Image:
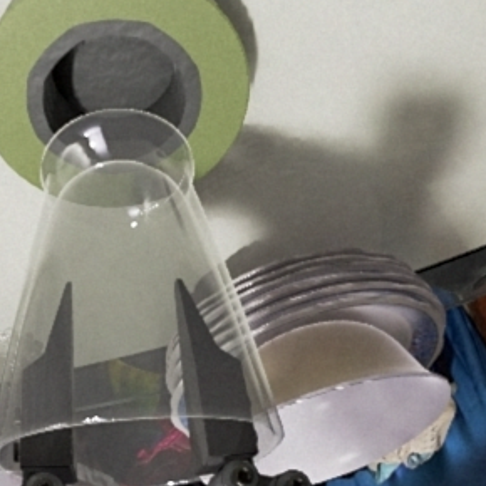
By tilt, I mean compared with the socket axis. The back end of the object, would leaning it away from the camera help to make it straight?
No
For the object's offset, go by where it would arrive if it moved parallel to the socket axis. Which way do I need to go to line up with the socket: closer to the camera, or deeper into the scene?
Closer to the camera.
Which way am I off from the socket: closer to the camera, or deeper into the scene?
Deeper into the scene.
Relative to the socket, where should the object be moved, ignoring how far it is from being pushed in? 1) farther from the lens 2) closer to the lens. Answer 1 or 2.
2
